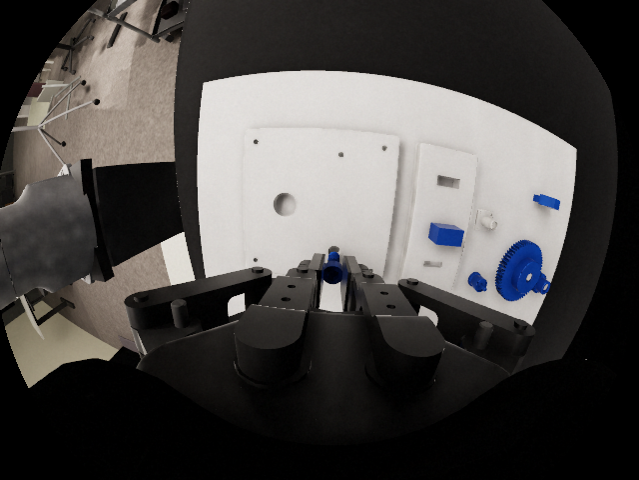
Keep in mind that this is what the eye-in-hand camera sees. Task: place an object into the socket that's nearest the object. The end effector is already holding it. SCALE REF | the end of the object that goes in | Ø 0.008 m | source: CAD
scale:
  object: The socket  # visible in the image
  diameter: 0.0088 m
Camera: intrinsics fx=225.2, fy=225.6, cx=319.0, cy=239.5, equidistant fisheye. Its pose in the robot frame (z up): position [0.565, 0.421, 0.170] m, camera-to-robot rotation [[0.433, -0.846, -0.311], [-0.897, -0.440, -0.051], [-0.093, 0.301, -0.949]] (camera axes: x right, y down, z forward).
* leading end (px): [333, 256]
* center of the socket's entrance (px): [334, 251]
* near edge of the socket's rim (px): [334, 245]
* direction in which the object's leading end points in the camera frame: [0.08, -0.33, 0.94]
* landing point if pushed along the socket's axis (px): [334, 252]
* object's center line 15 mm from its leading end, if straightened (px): [333, 265]
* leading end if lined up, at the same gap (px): [333, 256]
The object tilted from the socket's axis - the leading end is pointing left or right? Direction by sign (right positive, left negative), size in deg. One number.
-1
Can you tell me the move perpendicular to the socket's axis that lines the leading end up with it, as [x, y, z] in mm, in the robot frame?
[0.4, 0.2, 0.0]
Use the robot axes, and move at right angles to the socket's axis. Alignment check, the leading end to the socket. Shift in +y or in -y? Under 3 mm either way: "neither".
neither
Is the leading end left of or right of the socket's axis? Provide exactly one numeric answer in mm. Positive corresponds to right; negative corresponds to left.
0.1
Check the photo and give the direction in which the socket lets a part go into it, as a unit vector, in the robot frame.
[0.00, 0.00, -1.00]
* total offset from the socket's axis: 0.4 mm
